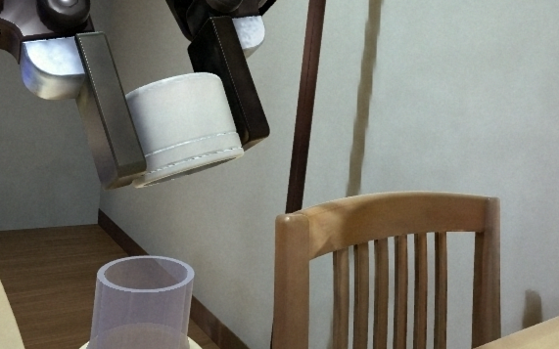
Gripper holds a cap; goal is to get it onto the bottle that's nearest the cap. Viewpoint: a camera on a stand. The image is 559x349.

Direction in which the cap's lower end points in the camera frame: [0.30, 0.95, -0.03]
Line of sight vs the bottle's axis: 68 degrees

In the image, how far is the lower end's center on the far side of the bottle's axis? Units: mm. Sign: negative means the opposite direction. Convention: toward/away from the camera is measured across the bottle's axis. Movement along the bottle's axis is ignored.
7.7

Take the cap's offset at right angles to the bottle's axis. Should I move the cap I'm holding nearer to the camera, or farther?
I should move it nearer.
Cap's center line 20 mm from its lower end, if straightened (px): [197, 100]

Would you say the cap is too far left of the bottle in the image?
No

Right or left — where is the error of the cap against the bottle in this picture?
Right
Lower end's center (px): [191, 171]
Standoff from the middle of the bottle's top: 26.4 mm
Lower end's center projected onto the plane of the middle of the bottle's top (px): [183, 262]
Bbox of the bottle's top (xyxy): [97, 255, 193, 292]

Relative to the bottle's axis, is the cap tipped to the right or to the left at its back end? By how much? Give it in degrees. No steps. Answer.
Left, 21 degrees

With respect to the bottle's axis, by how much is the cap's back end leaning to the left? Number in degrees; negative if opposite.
21
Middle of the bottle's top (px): [147, 271]
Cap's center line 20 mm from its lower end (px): [170, 103]

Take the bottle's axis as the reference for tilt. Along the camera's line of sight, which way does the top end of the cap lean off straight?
Away from the camera

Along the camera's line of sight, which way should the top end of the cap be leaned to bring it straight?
Toward the camera
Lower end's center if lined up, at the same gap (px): [154, 175]
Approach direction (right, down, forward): [-0.11, 0.98, 0.14]
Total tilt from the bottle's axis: 26 degrees
